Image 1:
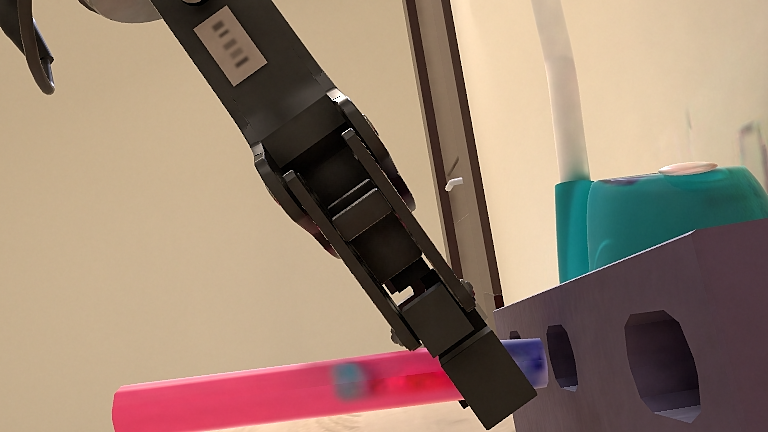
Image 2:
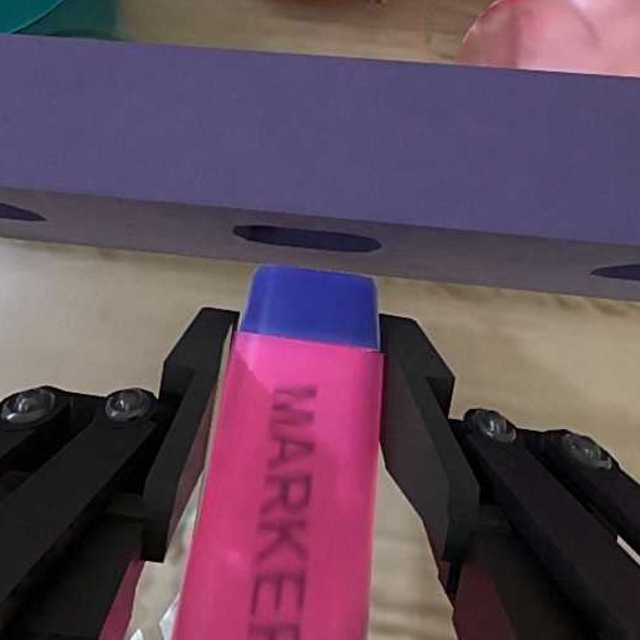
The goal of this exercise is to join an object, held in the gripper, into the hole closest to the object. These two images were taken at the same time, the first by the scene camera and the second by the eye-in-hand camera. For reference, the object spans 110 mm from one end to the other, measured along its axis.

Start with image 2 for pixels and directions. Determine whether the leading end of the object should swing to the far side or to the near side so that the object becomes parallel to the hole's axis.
Near side
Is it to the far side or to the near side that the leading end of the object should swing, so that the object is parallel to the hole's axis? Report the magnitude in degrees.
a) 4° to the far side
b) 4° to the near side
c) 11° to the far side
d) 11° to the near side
b
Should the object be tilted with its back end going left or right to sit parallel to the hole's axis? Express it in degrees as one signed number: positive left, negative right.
-1
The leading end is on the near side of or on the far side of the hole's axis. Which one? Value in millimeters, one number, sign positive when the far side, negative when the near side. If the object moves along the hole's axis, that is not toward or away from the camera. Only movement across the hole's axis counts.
0.0
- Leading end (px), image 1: (538, 361)
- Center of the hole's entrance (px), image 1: (561, 357)
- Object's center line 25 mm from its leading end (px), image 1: (444, 370)
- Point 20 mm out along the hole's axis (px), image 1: (487, 369)
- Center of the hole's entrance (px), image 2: (306, 239)
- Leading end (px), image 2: (315, 276)
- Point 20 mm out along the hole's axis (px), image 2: (293, 353)
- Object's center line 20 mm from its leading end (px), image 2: (302, 400)
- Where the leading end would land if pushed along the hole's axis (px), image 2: (319, 241)
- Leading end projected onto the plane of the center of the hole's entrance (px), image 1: (563, 357)
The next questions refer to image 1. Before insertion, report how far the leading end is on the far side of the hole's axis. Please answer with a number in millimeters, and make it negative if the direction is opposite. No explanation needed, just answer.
-2.5
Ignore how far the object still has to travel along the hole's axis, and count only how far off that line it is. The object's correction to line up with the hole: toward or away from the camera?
Away
